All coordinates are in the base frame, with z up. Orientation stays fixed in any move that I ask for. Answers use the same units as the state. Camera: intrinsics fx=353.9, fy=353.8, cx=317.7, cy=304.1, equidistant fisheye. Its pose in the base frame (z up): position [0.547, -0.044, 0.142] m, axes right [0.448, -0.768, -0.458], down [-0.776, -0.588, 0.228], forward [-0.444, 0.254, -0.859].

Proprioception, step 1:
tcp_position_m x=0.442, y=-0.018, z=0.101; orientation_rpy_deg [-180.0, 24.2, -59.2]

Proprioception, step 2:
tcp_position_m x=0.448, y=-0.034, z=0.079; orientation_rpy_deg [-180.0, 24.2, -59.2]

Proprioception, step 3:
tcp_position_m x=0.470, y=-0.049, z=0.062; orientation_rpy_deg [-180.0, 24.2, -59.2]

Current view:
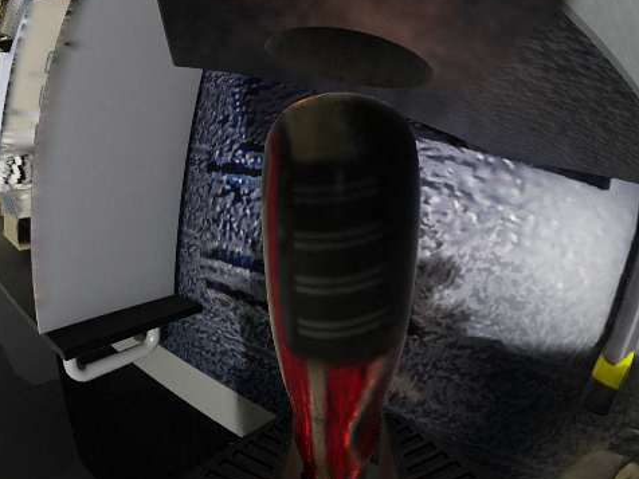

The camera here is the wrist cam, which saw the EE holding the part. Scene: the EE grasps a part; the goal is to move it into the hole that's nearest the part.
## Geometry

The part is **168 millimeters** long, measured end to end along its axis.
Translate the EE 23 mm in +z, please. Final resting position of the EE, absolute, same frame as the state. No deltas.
x=0.470, y=-0.049, z=0.085

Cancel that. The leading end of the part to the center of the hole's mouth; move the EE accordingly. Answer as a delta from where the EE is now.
x=0.007, y=0.002, z=0.000

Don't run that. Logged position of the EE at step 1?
x=0.442, y=-0.018, z=0.101

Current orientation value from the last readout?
[-180.0, 24.2, -59.2]

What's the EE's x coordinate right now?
0.470 m
